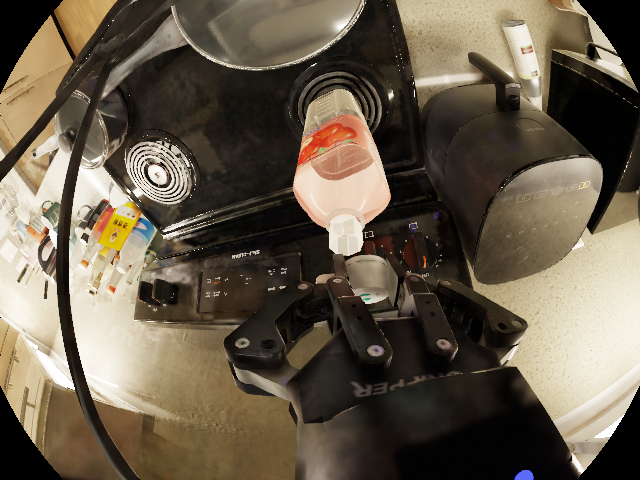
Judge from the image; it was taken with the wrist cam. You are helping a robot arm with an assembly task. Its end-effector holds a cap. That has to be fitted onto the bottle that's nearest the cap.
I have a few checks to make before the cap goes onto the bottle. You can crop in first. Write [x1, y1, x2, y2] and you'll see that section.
[320, 200, 440, 320]
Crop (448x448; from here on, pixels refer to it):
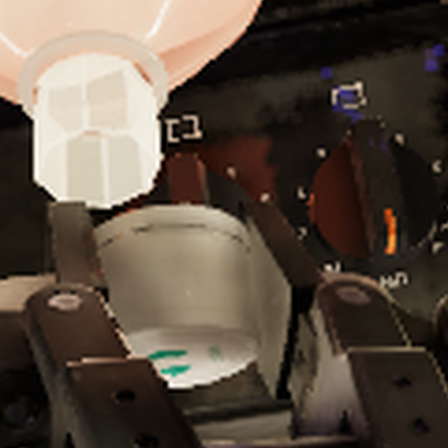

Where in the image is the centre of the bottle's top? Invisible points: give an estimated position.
(96, 169)

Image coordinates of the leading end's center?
(165, 246)

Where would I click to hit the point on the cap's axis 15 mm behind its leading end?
(172, 319)

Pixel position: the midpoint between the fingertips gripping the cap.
(158, 248)

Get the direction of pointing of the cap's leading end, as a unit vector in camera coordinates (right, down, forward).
[0.00, -0.82, 0.58]

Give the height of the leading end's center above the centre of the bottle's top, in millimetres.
20.1

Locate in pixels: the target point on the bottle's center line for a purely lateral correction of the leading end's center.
(100, 252)

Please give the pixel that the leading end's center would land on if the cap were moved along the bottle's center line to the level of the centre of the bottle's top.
(156, 163)

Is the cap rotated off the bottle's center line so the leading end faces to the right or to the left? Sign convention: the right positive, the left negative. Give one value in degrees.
-0.7

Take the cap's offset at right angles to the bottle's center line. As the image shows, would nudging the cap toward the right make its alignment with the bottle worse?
Yes
